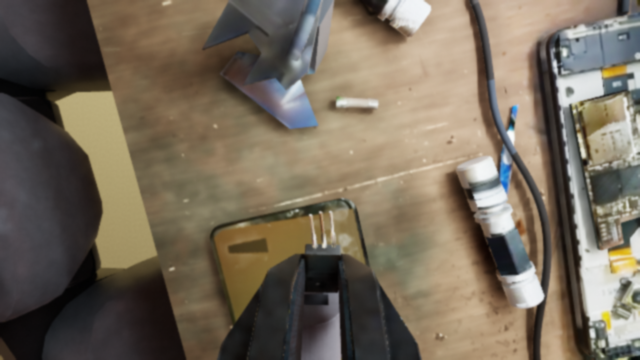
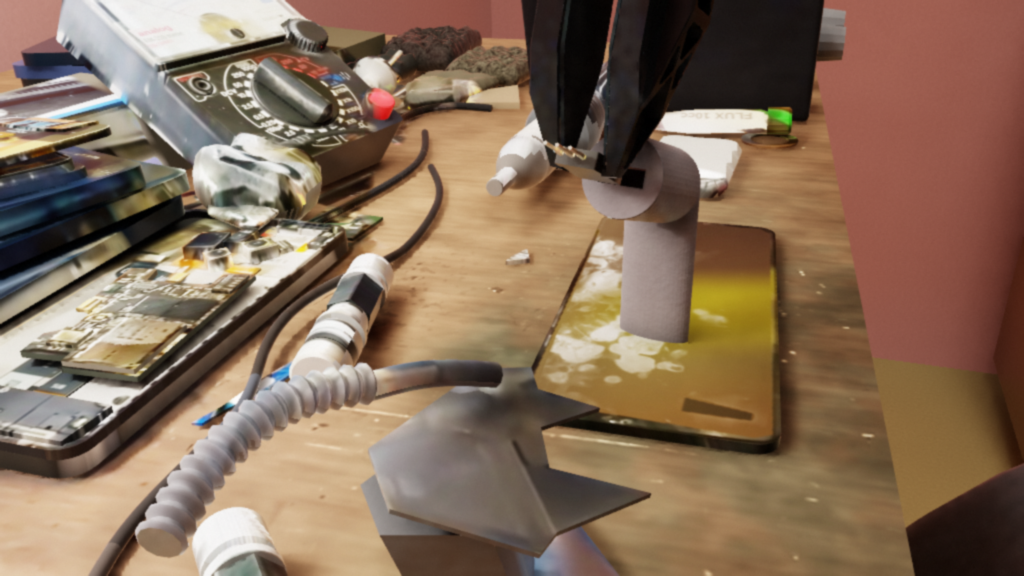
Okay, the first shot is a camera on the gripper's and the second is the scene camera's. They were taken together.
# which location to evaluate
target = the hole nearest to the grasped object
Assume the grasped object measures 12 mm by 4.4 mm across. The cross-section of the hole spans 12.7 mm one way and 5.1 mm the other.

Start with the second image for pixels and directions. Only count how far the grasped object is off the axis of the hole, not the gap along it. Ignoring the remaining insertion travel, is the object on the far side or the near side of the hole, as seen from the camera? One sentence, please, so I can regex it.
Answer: It is on the far side.

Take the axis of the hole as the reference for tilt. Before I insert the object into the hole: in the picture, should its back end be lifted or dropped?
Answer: Dropped
